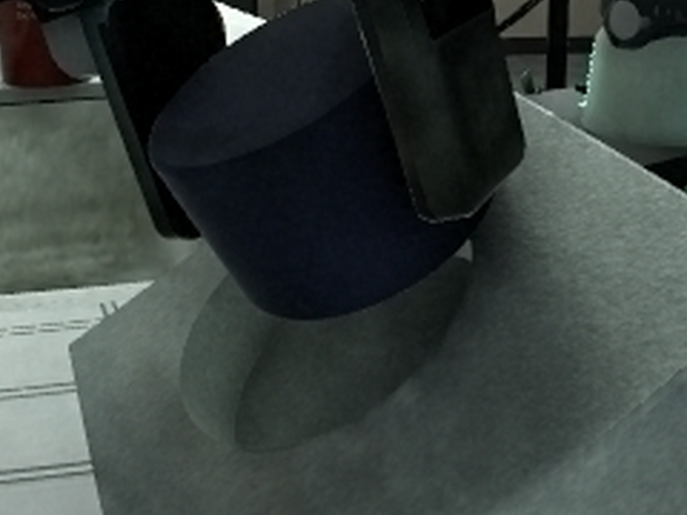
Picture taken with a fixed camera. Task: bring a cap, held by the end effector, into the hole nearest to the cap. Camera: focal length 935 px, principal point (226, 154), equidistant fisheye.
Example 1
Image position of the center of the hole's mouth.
(317, 307)
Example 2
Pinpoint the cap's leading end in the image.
(367, 218)
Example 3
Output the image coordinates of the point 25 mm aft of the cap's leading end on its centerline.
(286, 83)
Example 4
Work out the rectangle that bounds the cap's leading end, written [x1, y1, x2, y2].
[242, 127, 500, 324]
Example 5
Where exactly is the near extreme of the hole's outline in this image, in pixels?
(378, 404)
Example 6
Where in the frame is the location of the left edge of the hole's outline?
(182, 402)
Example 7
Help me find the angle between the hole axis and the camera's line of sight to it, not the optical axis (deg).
54°
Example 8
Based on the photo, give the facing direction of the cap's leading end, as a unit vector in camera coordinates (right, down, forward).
[0.50, 0.76, 0.41]
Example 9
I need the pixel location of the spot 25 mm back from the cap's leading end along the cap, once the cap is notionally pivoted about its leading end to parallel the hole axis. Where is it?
(278, 90)
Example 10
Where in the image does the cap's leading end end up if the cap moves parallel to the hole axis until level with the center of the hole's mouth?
(371, 225)
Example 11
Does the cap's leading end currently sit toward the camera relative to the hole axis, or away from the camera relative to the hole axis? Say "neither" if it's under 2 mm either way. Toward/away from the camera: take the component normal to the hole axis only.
Away
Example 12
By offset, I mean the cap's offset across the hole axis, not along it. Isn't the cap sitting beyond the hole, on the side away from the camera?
Yes
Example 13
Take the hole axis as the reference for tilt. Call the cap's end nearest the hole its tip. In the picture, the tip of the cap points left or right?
left
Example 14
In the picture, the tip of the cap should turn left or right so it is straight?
right
